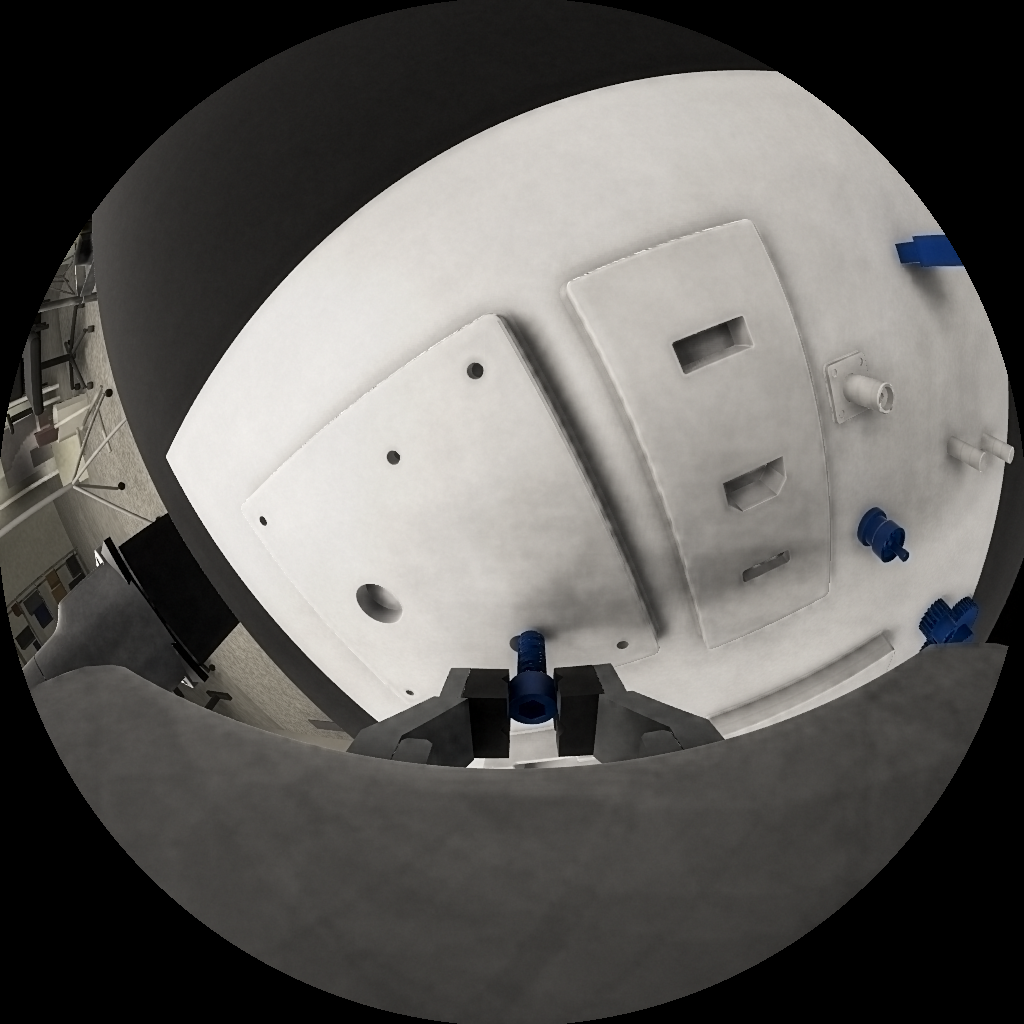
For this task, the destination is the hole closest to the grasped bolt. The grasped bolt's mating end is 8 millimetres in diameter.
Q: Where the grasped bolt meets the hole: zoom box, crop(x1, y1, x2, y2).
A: crop(460, 560, 640, 740)
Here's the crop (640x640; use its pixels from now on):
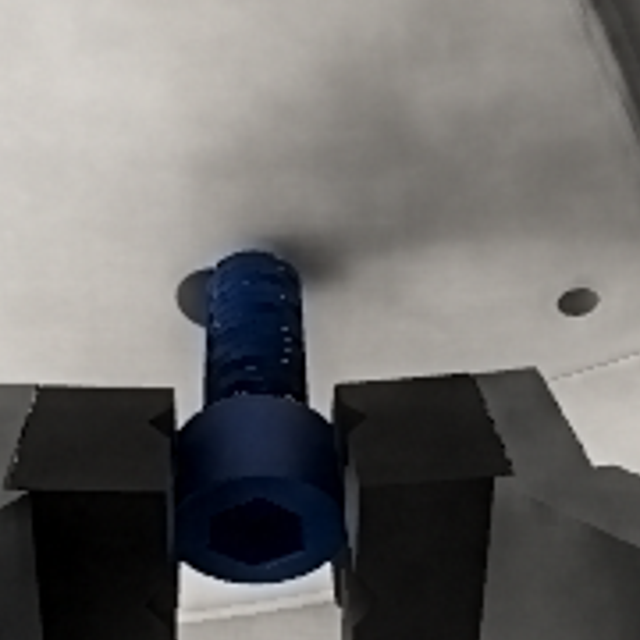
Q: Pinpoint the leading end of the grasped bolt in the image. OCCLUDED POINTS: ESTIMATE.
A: [253, 283]
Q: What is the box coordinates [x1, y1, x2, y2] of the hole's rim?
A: [177, 268, 274, 333]
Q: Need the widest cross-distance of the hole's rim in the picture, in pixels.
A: 99 px
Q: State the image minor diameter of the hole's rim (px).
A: 64 px
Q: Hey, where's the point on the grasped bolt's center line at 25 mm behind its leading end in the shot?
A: [257, 499]
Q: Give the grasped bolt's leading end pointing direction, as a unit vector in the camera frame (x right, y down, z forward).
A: [0.03, -0.32, 0.95]
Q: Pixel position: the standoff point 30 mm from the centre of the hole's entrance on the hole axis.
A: [180, 585]
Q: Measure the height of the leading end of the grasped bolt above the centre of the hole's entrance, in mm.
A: 2.6 mm
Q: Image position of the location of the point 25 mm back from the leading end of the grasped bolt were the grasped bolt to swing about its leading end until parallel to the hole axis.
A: [220, 526]
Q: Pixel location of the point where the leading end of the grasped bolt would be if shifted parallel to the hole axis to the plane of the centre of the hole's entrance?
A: [256, 262]
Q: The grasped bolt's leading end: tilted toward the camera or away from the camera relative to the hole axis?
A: away
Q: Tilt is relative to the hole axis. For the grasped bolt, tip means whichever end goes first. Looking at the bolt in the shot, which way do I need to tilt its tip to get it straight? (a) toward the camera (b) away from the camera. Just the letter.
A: a
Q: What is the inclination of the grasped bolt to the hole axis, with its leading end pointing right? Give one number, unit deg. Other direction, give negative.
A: -5
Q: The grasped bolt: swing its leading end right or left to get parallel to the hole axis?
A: right
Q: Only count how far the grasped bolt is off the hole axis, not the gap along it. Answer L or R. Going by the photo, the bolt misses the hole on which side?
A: R
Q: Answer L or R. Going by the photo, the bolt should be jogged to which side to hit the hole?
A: L
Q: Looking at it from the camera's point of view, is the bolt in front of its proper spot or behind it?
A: front
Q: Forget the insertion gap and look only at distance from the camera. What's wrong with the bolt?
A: Too close to the camera.
